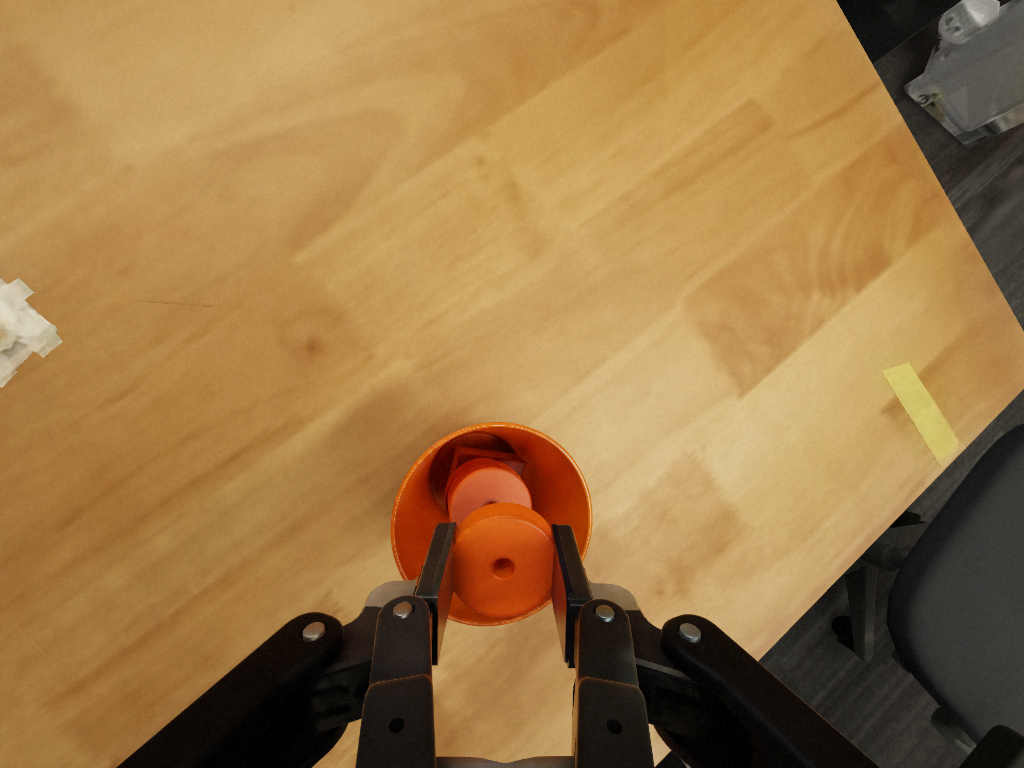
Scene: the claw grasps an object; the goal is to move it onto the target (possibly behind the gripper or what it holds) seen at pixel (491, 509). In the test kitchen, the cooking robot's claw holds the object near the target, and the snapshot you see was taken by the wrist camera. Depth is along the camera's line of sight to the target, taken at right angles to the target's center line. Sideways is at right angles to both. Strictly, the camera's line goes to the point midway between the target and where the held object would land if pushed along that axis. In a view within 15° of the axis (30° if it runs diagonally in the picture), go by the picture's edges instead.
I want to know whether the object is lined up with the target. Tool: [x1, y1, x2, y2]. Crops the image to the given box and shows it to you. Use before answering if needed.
[390, 430, 620, 660]
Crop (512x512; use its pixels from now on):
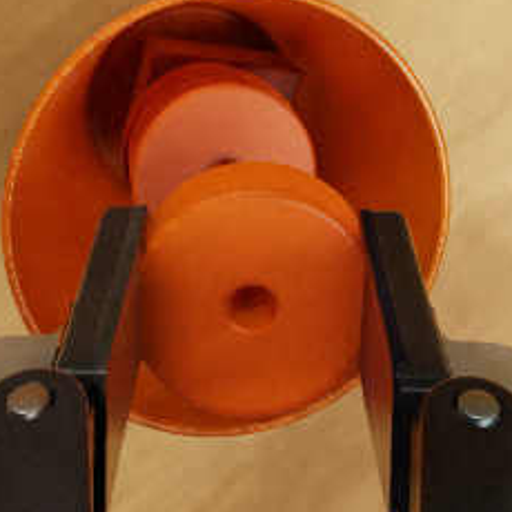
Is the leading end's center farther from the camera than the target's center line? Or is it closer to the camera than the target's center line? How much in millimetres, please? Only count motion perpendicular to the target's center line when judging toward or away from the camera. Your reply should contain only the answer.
farther, 3.2 mm
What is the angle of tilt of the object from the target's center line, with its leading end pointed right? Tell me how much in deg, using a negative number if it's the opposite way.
12.5
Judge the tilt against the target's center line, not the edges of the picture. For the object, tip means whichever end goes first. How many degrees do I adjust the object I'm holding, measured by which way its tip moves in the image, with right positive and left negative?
-12.5°
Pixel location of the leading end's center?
(253, 268)
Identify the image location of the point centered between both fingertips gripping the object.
(252, 262)
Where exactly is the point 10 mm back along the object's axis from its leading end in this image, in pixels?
(253, 308)
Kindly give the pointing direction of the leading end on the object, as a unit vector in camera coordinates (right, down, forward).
[-0.02, -0.18, 0.98]
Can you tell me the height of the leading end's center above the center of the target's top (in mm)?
34.4 mm
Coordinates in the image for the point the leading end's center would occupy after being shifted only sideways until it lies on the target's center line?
(256, 245)
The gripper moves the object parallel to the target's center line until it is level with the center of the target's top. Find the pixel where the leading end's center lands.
(224, 197)
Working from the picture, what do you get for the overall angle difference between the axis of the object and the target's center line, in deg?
13.8°
